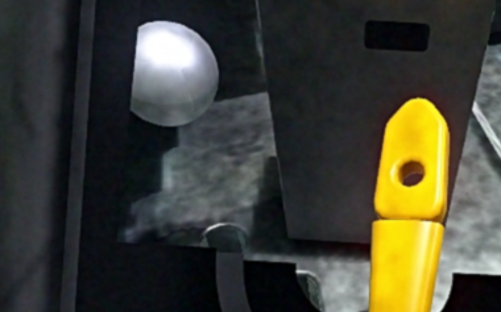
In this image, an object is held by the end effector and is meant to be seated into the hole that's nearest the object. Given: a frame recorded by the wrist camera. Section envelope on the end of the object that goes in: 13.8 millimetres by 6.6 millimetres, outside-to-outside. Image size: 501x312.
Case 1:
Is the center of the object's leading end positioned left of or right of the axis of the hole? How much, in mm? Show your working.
Leading end at (420, 104), hole at (396, 36)
Gap along the axis ≈ 18.5 mm
Pushed straight in, it lands at (420, 50)
Its miss has a component of 24.4 px right
Scale that way ≈ 4.44 px/mm
Offset = 24.4 / 4.44 = 5.5 mm
Final answer: right, 5.5 mm
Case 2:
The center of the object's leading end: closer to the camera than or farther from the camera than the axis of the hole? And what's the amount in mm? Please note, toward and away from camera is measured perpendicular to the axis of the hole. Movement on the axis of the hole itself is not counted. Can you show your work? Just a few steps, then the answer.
Leading end at (420, 104), hole at (396, 36)
Gap along the axis ≈ 18.5 mm
Pushed straight in, it lands at (420, 50)
Its miss has a component of 13.9 px farther from the camera
Scale that way ≈ 3.84 px/mm
Offset = 13.9 / 3.84 = 3.6 mm
Final answer: farther, 3.6 mm
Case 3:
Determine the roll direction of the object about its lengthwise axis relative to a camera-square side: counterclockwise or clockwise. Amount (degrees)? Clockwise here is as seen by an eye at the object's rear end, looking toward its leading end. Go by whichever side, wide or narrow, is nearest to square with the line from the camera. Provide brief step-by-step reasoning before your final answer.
Across its leading end, its midline runs from (406, 104) to (435, 103)
Square to the camera, that would run from (406, 102) to (435, 105)
So it's rolled about 13° counterclockwise
Final answer: counterclockwise, 13°
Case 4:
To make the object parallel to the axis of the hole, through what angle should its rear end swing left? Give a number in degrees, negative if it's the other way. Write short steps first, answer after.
Leading end at (420, 104)
30 mm back along its center line: (406, 240)
If it were straight, that would be at (420, 216)
The difference has a component of 12.6 px left
At about 5.42 px/mm, that's 12.6 / 5.42 = 2.3 mm
Its rear end leans asin(2.3 / 30) = 4° that way, so its leading end points right
Final answer: -4
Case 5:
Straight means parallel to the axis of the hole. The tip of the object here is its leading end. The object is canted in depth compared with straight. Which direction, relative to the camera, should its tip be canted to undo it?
Away from the camera
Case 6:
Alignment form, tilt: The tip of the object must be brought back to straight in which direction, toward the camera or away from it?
The tip must be brought back 19° away from the camera.
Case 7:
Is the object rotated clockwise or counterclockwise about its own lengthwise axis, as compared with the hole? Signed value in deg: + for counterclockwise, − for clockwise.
15
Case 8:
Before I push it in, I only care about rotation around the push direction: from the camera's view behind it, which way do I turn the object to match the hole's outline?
Clockwise
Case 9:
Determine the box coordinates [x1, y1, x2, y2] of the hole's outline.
[363, 19, 431, 52]
